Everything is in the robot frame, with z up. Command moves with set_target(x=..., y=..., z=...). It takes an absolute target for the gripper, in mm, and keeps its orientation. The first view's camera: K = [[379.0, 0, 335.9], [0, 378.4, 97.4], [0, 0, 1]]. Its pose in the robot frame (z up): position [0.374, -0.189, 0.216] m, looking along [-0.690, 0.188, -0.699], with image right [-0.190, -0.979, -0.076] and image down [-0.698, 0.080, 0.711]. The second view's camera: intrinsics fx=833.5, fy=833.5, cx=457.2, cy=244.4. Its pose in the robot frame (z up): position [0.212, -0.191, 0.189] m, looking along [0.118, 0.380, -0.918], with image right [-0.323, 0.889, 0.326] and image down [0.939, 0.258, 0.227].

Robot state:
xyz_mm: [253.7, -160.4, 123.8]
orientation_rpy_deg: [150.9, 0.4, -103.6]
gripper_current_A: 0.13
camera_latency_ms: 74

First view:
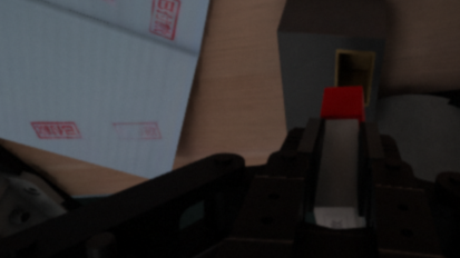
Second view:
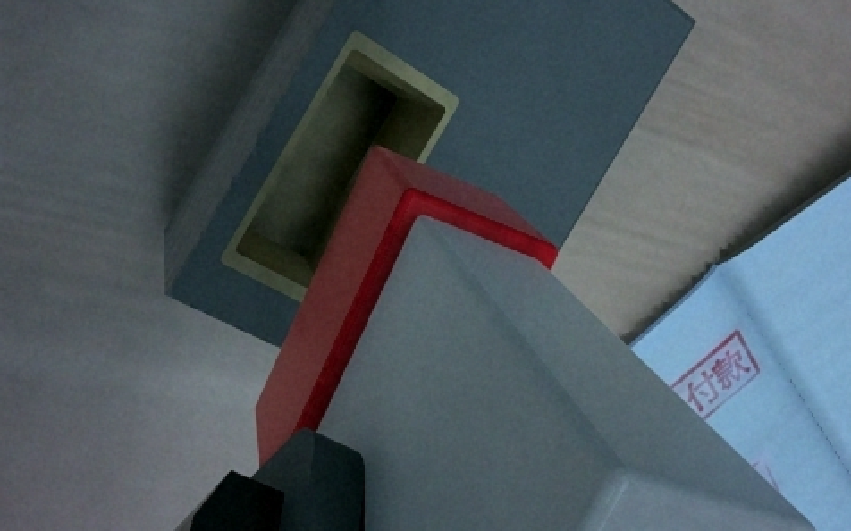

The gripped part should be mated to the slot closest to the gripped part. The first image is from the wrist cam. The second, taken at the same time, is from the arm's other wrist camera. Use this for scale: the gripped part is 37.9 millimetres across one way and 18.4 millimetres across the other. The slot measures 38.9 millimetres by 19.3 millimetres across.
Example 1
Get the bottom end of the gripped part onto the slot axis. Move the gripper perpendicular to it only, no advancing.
set_target(x=243.0, y=-160.3, z=123.8)

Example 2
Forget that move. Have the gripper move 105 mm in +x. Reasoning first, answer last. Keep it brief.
Now at [253.7, -160.4, 123.8]
Move by [105.0, 0.0, 0.0]
x: 253.7 + 105.0 = 358.7
y: -160.4 + 0.0 = -160.4
z: 123.8 + 0.0 = 123.8
=> set_target(x=358.7, y=-160.4, z=123.8)
